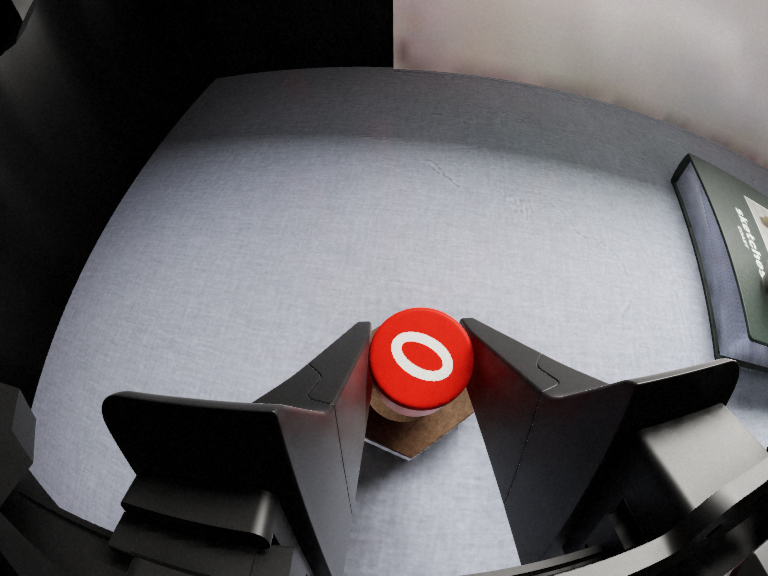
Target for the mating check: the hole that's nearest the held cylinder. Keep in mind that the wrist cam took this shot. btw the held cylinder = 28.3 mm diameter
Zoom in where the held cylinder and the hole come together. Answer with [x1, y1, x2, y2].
[350, 300, 510, 460]
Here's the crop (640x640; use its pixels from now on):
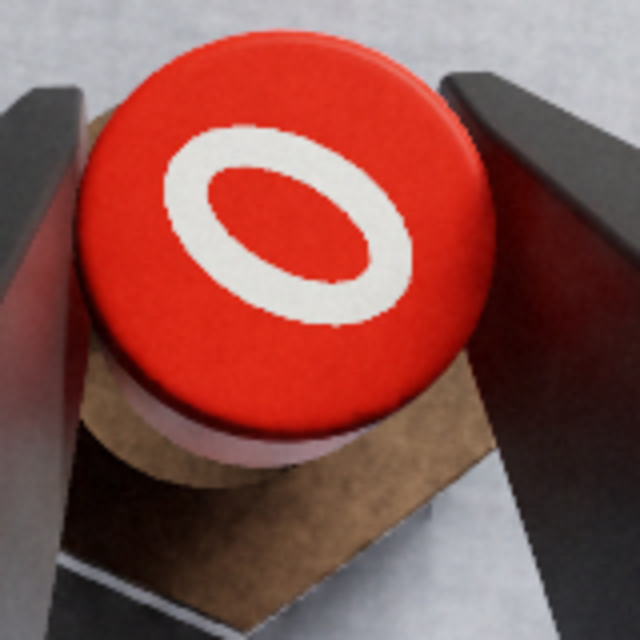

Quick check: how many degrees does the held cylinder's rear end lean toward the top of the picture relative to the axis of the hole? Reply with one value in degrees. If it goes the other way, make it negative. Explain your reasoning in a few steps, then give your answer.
Bottom at (261, 302)
20 mm back along its center line: (278, 254)
If it were straight, that would be at (277, 226)
The difference has a component of 27.1 px toward the bottom of the picture
At about 13.14 px/mm, that's 27.1 / 13.14 = 2.1 mm
Its rear end leans asin(2.1 / 20) = 6° that way, so its bottom points toward the top of the picture
So: -6

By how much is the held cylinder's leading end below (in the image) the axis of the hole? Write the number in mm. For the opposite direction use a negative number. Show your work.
Bottom at (261, 302), hole at (214, 331)
Gap along the axis ≈ 11.3 mm
Pushed straight in, it lands at (254, 336)
Its miss has a component of 5.9 px toward the bottom of the picture
Scale that way ≈ 10.32 px/mm
Offset = 5.9 / 10.32 = 0.6 mm
So: +0.6

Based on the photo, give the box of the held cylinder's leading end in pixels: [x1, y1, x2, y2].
[94, 144, 425, 468]

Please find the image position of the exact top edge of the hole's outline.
(211, 182)

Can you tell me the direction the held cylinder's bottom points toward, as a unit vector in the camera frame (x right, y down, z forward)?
[0.03, 0.41, 0.91]
